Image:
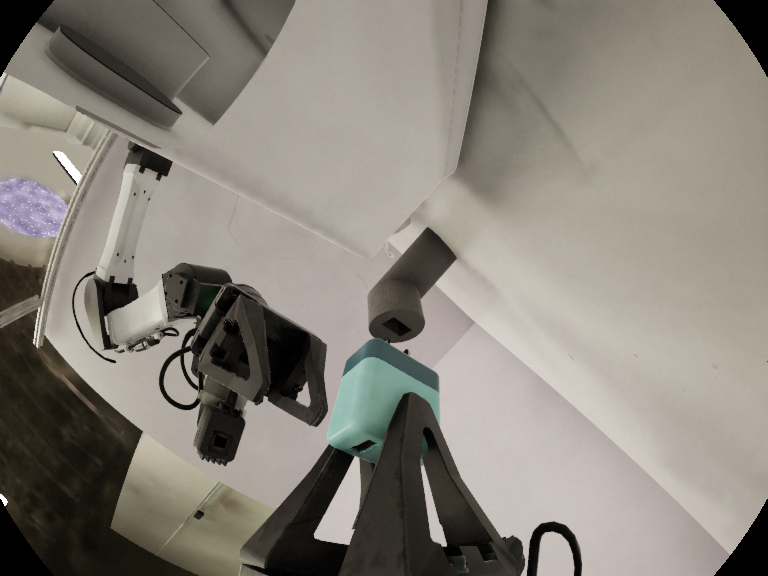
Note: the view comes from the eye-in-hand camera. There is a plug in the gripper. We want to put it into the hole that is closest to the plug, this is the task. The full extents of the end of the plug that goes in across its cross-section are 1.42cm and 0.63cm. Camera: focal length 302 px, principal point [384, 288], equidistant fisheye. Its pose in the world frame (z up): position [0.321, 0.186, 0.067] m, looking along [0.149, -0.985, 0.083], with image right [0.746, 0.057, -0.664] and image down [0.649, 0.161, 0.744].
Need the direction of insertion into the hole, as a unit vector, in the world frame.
[-0.42, -0.80, -0.42]
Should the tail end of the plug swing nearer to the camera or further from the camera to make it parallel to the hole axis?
further
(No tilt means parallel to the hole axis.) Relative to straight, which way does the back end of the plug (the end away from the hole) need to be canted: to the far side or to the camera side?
Far side
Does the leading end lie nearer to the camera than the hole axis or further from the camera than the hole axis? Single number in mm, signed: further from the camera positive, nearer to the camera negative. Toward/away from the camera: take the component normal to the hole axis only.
+2
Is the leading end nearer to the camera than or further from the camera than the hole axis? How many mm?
2 mm further
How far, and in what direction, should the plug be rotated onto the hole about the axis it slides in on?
14 degrees clockwise
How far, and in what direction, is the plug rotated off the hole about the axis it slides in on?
14 degrees counterclockwise
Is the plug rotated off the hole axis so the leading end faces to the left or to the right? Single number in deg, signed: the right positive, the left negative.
+9
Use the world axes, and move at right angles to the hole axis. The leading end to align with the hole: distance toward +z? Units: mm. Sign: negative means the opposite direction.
-2
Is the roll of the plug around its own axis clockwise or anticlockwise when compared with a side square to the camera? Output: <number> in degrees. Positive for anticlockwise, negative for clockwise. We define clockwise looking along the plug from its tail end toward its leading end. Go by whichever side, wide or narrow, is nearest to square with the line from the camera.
-34
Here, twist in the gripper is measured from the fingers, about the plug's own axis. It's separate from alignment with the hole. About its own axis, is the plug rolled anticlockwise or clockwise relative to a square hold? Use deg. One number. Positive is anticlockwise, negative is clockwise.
+13
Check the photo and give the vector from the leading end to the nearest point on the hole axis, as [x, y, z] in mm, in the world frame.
[-0.3, 1.4, -2.4]
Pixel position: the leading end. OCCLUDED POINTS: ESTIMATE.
[396, 345]
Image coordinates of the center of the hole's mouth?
[397, 327]
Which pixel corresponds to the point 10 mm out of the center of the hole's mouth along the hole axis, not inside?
[399, 342]
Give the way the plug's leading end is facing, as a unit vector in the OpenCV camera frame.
[0.11, -0.55, 0.83]
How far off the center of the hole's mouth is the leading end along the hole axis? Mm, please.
10 mm
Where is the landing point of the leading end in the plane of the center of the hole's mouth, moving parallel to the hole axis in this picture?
[394, 330]
